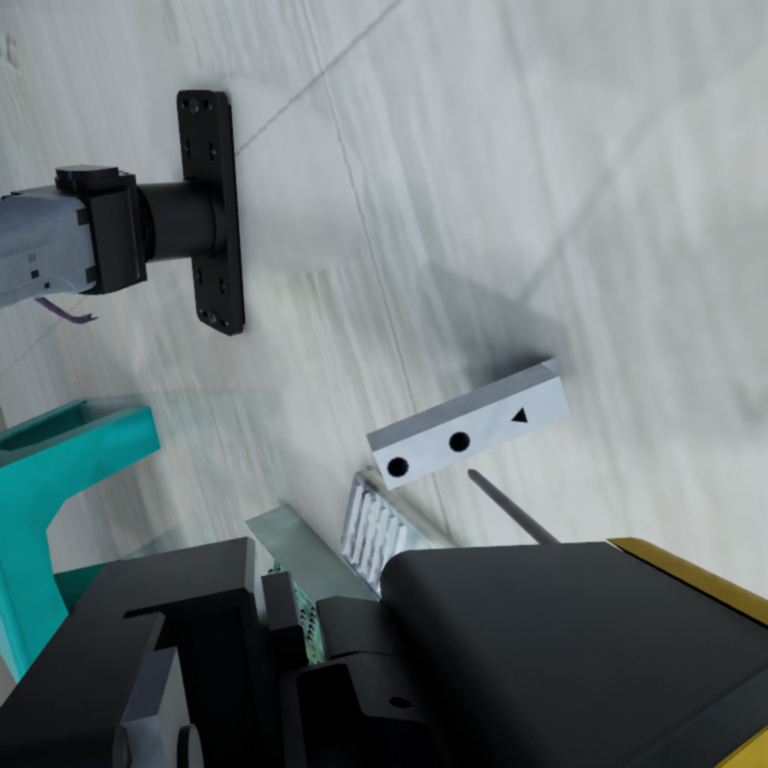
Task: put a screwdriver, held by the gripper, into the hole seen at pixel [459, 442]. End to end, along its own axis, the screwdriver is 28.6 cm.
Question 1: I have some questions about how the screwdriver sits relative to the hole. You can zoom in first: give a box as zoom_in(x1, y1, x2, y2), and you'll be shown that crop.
zoom_in(420, 430, 540, 550)
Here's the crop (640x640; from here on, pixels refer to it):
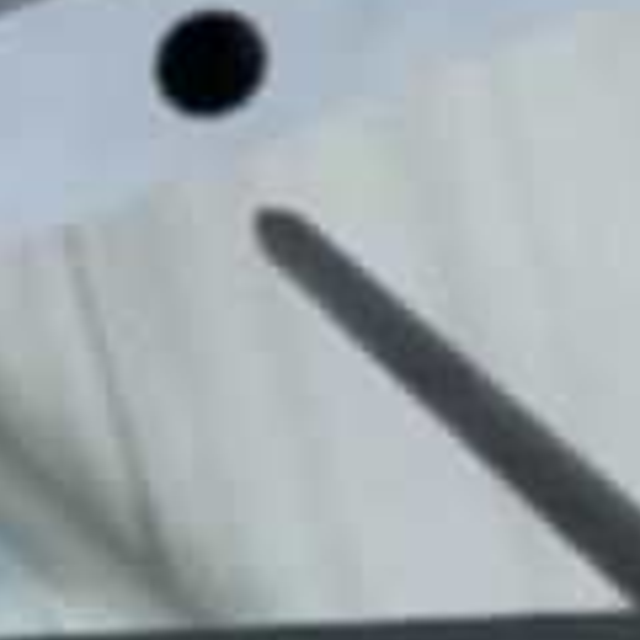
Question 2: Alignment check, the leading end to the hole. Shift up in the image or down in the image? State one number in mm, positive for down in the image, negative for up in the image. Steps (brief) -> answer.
Leading end at [261, 216], hole at [210, 64]
Gap along the axis ≈ 0.4 mm
Pushed straight in, it lands at [260, 214]
Its miss has a component of 154.1 px down in the image
Scale that way ≈ 10.47 px/mm
Offset = 154.1 / 10.47 = 14.7 mm
Answer: -14.7
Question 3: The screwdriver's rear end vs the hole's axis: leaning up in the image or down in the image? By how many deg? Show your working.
Leading end at [261, 216]
50 mm back along its center line: [412, 351]
If it were straight, that would be at [442, 475]
The difference has a component of 119.4 px up in the image
At about 12.03 px/mm, that's 119.4 / 12.03 = 9.9 mm
Its rear end leans asin(9.9 / 50) = 11° that way, so its leading end points down in the image
Answer: 11 degrees up
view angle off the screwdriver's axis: 18 degrees
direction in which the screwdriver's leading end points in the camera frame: [-0.10, -0.07, 0.99]
